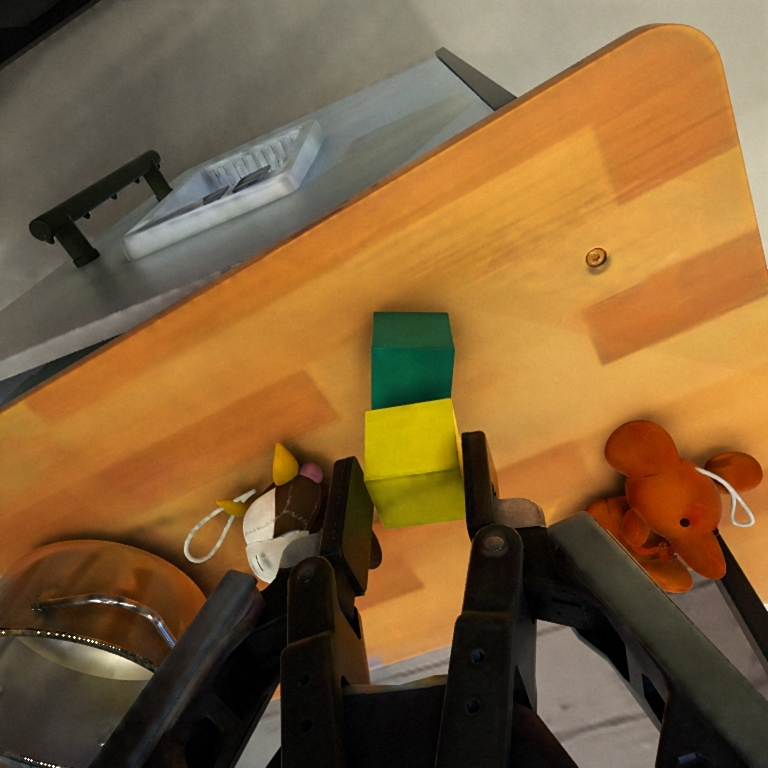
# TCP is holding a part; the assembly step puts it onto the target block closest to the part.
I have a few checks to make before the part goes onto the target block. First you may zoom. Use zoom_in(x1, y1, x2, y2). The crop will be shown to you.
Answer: zoom_in(270, 270, 550, 550)
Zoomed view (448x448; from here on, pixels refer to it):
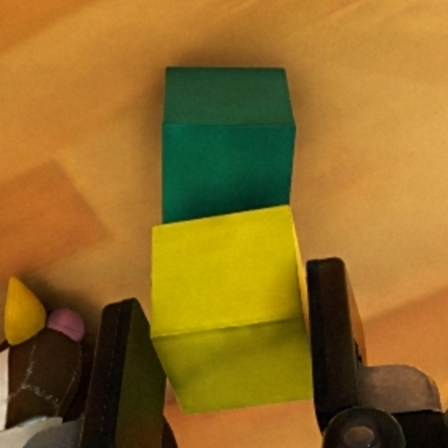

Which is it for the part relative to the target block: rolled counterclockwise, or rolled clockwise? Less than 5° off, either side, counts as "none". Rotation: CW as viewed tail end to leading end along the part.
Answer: Counterclockwise

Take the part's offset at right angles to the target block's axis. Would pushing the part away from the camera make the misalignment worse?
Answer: Yes

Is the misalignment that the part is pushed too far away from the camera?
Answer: Yes

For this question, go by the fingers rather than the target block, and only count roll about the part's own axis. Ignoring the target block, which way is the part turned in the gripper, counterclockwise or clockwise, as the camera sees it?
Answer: It's turned clockwise in the gripper.

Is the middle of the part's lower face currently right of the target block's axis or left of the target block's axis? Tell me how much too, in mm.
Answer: Right, 0.4 mm

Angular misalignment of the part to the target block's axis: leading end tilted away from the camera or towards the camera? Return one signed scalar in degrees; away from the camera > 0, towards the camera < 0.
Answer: -12

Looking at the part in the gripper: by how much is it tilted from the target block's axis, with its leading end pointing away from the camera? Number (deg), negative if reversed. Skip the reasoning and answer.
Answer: -12

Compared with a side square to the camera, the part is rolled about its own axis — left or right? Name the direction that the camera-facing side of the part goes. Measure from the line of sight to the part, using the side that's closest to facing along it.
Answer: Left
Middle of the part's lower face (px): (232, 258)
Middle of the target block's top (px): (226, 182)
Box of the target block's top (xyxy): [160, 123, 297, 236]
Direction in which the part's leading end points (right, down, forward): [-0.01, -0.71, 0.71]
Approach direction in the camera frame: [0.01, -0.55, 0.84]

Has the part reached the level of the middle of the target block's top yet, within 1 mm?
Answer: No
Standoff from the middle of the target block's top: 13.1 mm
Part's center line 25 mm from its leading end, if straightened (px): (236, 336)
